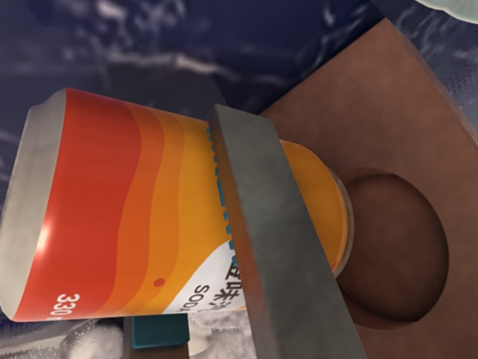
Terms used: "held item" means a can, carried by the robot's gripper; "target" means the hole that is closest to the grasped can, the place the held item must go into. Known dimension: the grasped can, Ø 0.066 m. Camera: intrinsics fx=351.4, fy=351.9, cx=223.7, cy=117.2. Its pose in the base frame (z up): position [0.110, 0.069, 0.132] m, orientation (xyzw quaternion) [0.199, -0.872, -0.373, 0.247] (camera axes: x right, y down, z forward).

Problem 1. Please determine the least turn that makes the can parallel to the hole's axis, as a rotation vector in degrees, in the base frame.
[-1, -6, -9]
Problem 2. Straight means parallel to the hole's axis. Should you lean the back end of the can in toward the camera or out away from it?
toward
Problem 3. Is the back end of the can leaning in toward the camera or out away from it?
away
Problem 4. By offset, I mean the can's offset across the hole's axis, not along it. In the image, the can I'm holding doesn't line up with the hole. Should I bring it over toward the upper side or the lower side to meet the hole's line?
lower
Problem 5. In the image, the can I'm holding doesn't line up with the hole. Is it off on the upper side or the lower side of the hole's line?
upper
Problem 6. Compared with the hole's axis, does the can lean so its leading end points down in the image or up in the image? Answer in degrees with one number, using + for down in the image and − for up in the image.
1
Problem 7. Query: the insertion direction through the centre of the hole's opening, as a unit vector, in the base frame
[-0.99, 0.12, 0.00]
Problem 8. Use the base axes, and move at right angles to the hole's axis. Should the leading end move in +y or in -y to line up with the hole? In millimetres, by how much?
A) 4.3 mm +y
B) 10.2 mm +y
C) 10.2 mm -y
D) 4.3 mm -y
C
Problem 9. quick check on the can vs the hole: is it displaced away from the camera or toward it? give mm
away from the camera, 15.8 mm
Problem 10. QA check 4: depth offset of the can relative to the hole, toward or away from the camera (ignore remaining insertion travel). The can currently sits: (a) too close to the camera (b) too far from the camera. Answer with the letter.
b
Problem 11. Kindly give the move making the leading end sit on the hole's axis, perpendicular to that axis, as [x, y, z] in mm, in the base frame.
[-1.3, -10.2, 14.0]
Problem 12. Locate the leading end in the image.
(304, 221)
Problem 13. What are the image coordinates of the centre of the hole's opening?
(362, 242)
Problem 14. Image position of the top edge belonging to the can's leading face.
(304, 161)
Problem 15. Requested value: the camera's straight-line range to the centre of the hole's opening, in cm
17.8 cm
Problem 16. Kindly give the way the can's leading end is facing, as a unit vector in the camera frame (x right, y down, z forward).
[0.85, 0.22, 0.49]
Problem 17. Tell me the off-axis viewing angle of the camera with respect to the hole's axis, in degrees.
26
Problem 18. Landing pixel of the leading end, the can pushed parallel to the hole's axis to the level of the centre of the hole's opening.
(330, 224)
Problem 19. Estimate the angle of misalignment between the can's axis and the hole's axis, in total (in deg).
11
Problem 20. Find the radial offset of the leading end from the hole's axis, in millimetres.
17.4
